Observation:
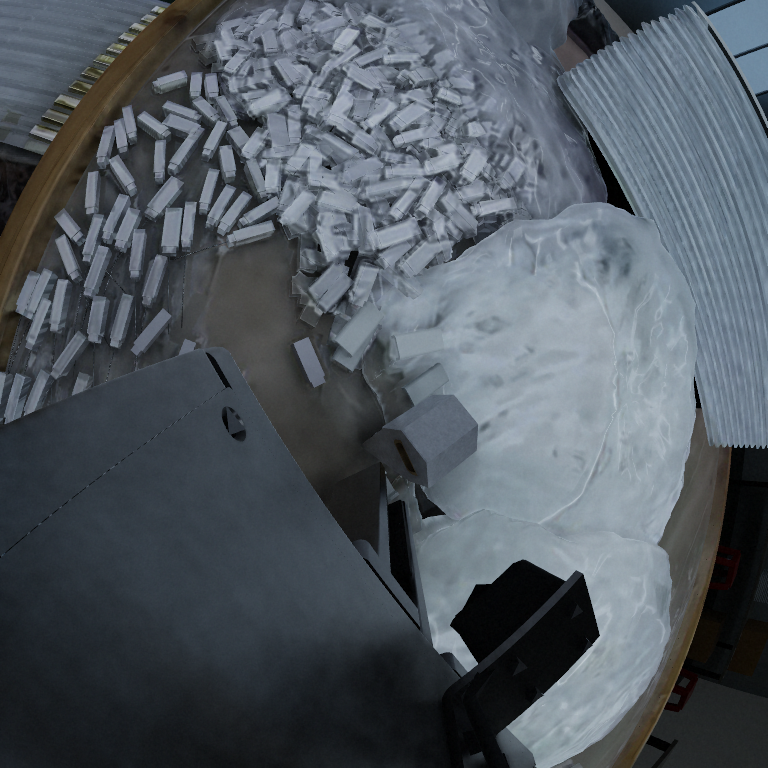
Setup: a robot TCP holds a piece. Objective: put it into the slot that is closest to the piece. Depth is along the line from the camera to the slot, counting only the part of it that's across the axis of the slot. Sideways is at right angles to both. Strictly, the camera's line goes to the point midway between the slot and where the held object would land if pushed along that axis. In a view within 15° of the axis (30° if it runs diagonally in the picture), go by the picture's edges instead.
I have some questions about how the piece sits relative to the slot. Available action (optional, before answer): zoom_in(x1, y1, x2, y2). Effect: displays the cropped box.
zoom_in(360, 430, 460, 530)
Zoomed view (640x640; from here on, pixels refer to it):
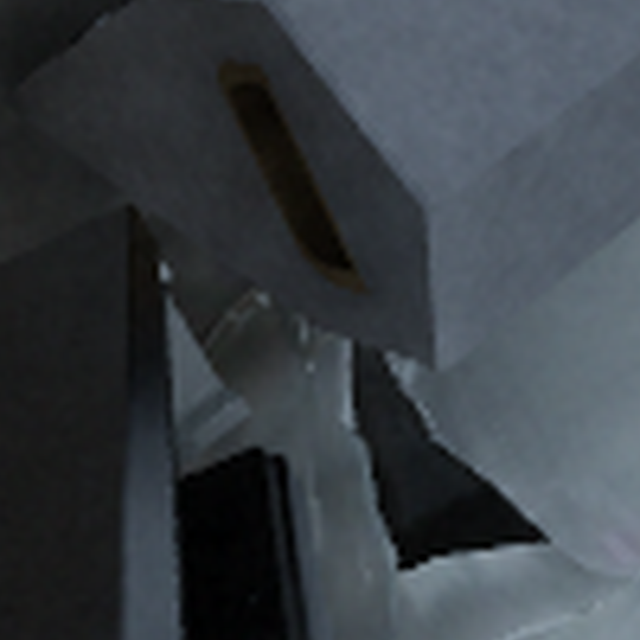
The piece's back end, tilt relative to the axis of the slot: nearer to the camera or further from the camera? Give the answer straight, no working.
Further
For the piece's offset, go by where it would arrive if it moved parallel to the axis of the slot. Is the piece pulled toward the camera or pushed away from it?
pushed
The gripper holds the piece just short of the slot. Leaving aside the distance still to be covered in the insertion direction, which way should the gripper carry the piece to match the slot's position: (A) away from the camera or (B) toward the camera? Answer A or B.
B
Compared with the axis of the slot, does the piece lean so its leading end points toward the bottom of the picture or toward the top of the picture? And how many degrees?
2 deg up
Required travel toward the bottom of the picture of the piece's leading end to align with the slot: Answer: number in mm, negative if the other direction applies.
-5.3
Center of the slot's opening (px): (287, 176)
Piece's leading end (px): (192, 331)
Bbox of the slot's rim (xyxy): [231, 82, 354, 273]
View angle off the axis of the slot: 68 deg
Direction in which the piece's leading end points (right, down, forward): [0.78, -0.51, 0.37]
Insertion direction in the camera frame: [0.78, -0.45, 0.43]
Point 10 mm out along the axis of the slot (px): (181, 250)
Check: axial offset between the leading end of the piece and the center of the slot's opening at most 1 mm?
No
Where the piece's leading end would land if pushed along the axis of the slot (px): (310, 248)
